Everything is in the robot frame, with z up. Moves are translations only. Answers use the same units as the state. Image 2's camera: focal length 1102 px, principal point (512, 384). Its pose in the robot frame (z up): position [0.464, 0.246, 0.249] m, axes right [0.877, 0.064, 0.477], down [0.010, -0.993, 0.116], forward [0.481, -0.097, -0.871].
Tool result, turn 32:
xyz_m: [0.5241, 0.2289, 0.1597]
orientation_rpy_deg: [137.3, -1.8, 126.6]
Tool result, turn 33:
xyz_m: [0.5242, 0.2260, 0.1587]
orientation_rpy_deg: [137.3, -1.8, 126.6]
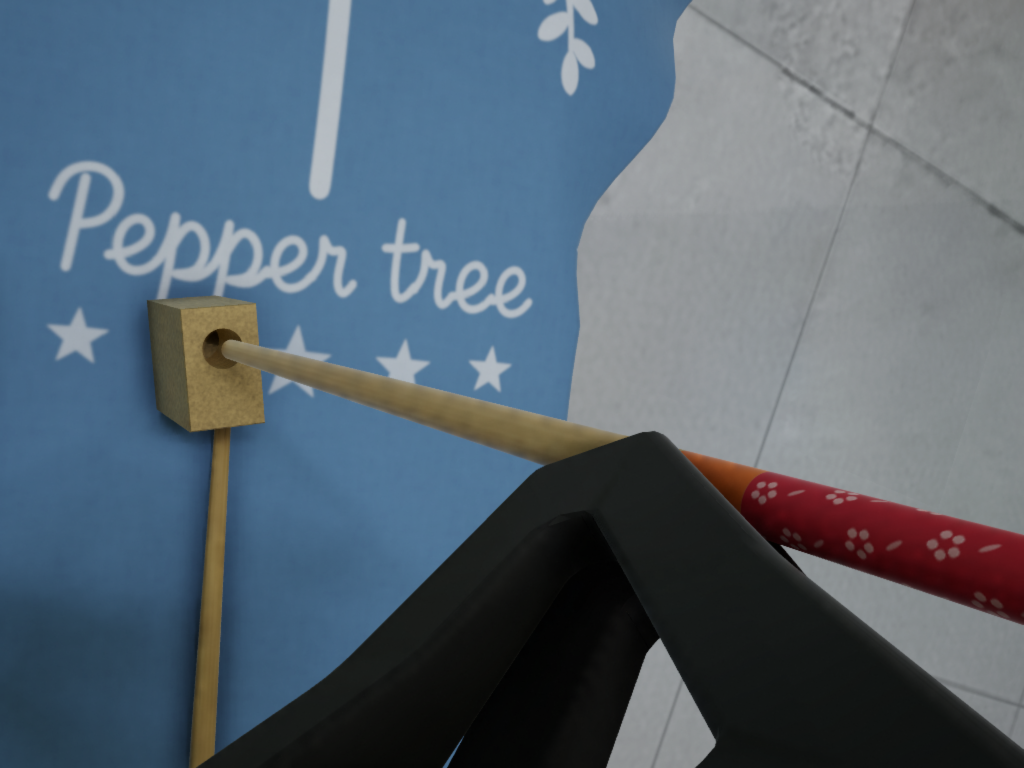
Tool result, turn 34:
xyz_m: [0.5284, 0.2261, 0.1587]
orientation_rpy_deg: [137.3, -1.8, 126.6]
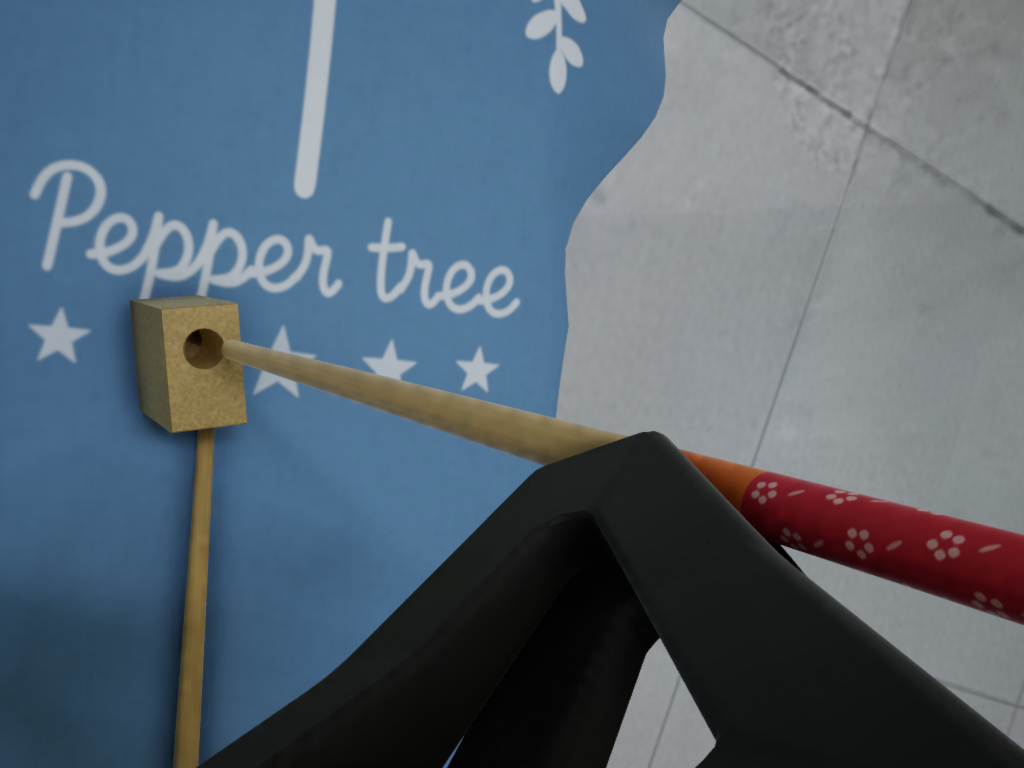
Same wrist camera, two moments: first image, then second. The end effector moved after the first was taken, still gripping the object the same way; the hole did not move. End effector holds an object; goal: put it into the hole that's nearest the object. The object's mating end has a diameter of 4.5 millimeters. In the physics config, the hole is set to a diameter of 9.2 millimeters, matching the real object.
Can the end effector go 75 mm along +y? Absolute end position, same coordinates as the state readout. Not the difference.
[0.5284, 0.3011, 0.1587]
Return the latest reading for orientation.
[137.3, -1.8, 126.6]
